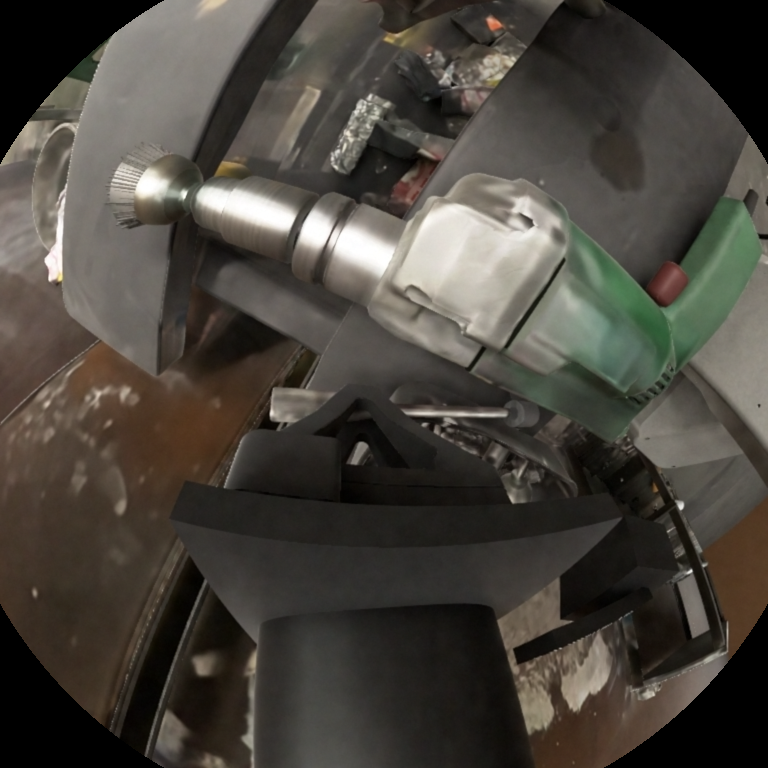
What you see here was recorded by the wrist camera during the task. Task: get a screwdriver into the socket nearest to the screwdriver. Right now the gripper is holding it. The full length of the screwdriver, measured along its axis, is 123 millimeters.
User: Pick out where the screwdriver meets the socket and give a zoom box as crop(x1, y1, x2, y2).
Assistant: crop(440, 360, 540, 460)
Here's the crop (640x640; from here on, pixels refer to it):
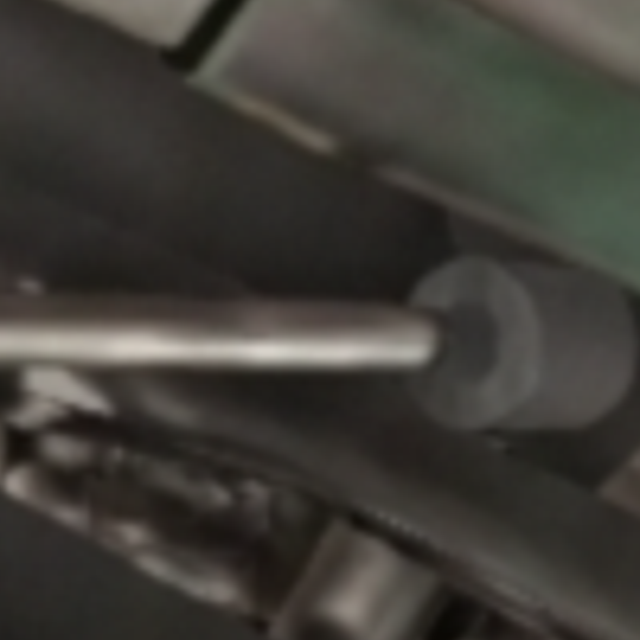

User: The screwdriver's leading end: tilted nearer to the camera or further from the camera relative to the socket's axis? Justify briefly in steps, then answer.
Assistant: Leading end at (440, 337)
30 mm back along its center line: (150, 330)
If it were straight, that would be at (238, 327)
The difference has a component of 101.8 px further from the camera
At about 9.94 px/mm, that's 101.8 / 9.94 = 10.2 mm
Its rear end leans asin(10.2 / 30) = 20° that way, so its leading end points nearer to the camera
Final answer: Nearer

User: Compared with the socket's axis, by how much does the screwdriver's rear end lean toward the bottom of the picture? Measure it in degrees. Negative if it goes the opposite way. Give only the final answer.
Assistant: 1

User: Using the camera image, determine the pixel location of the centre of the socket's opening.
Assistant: (466, 343)

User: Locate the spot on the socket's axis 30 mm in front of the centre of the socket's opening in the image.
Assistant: (272, 334)

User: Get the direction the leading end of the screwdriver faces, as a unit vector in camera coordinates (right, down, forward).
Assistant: [0.96, 0.06, 0.26]

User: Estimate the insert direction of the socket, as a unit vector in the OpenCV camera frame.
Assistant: [0.81, 0.10, 0.57]

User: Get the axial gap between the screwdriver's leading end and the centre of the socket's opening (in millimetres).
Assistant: 4.0

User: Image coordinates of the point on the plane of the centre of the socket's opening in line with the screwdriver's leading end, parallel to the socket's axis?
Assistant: (463, 338)

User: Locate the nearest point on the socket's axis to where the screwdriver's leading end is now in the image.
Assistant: (444, 342)
